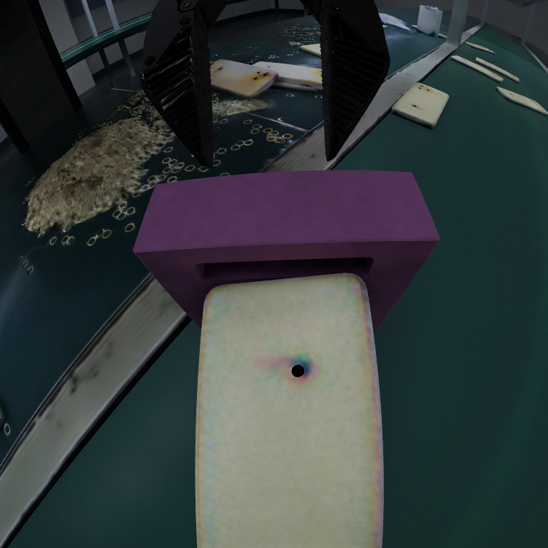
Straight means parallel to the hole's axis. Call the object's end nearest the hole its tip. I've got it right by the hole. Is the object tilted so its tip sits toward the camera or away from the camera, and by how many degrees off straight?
Tip toward the camera, 1.6°

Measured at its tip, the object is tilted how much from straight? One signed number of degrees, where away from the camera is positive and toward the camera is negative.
-1.6°

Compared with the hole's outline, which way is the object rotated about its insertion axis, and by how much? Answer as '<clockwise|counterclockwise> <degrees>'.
counterclockwise 7.0

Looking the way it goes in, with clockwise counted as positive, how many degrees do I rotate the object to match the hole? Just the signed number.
+7.0

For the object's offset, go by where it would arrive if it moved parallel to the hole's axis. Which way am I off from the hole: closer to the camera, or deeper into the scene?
Deeper into the scene.

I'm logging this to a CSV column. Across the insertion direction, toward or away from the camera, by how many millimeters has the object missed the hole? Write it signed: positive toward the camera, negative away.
-7.2
